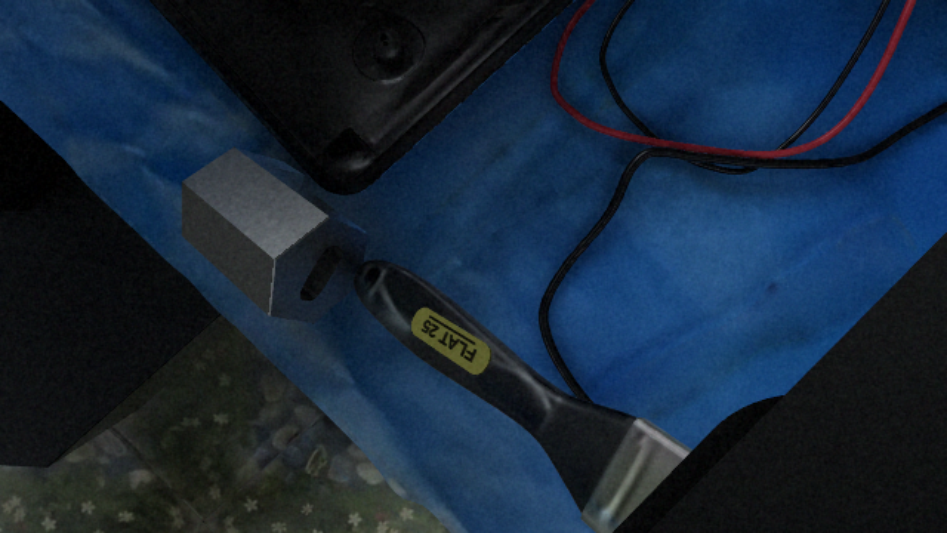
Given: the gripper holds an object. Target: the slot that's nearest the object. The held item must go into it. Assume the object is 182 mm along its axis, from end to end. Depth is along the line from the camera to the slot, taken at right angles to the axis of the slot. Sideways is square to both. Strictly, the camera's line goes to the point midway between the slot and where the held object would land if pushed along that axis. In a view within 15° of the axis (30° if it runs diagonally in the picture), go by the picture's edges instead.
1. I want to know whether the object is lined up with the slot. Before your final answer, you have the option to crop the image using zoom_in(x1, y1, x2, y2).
zoom_in(260, 100, 610, 450)
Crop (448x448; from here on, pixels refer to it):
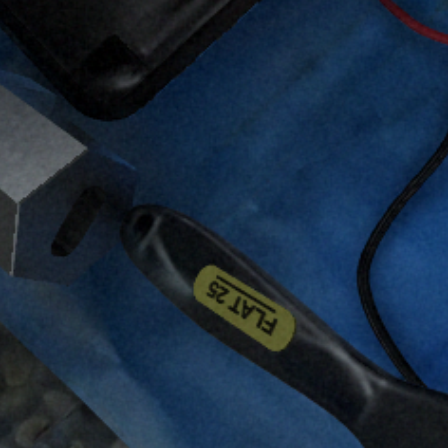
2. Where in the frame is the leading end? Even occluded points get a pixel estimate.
(128, 218)
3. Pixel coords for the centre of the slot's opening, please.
(78, 221)
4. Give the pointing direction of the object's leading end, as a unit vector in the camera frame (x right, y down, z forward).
[-0.64, -0.38, 0.67]
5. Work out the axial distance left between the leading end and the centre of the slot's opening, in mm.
1.2 mm
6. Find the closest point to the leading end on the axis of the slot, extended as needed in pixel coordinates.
(81, 224)
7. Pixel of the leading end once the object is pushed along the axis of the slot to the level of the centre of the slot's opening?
(125, 216)
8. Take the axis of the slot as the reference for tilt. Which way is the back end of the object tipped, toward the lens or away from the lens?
Toward the lens
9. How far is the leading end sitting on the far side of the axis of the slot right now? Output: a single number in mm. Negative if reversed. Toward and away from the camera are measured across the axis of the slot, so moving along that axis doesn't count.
14.4
